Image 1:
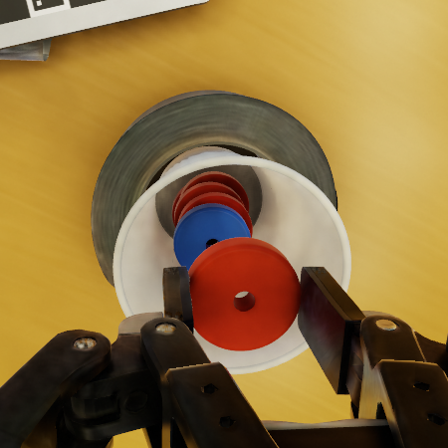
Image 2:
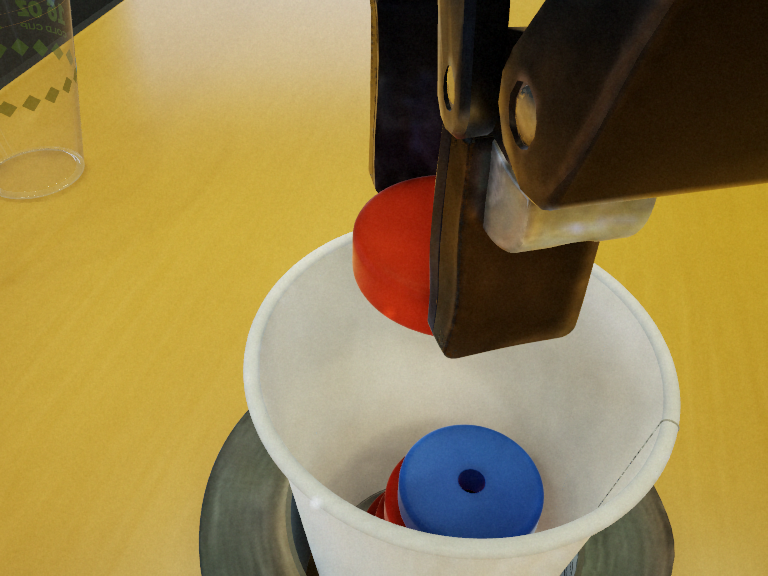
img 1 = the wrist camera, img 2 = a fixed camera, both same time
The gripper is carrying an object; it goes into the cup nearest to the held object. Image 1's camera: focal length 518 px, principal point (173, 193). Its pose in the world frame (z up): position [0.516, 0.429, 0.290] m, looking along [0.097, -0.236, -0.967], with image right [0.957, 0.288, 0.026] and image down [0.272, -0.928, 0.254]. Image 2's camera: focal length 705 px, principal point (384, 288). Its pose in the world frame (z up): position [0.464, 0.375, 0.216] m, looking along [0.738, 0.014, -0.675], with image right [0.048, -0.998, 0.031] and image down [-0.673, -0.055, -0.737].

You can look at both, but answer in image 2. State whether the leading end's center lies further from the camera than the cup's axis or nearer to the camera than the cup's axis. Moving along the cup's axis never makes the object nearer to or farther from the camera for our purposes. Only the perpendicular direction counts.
Nearer
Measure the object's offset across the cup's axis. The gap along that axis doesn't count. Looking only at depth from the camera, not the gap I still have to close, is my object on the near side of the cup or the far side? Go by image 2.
It's on the near side.
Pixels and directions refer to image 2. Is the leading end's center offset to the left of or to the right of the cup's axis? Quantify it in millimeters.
3.7 mm left
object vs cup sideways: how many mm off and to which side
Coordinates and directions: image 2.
3.7 mm, left
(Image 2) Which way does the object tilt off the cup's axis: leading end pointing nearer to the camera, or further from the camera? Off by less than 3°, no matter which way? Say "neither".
neither
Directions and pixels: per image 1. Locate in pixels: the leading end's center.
(239, 287)
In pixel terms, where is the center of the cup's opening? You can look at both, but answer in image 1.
(232, 273)
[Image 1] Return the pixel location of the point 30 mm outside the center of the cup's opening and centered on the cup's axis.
(245, 311)
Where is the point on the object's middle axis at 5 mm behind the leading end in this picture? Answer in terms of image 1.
(241, 294)
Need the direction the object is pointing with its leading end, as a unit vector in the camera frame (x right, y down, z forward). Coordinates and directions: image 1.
[-0.04, -0.26, 0.96]
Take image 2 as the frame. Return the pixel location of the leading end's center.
(453, 271)
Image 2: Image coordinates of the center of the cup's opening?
(461, 346)
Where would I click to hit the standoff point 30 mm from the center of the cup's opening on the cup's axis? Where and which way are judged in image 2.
(479, 232)
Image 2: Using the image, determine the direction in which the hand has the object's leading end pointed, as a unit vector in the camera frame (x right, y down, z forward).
[-0.03, 0.75, 0.66]
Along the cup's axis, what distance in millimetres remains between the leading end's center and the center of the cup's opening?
22.3 mm
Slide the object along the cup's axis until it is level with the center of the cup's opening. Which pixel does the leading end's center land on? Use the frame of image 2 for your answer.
(442, 353)
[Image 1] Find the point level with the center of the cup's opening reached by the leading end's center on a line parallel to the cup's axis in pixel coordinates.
(230, 262)
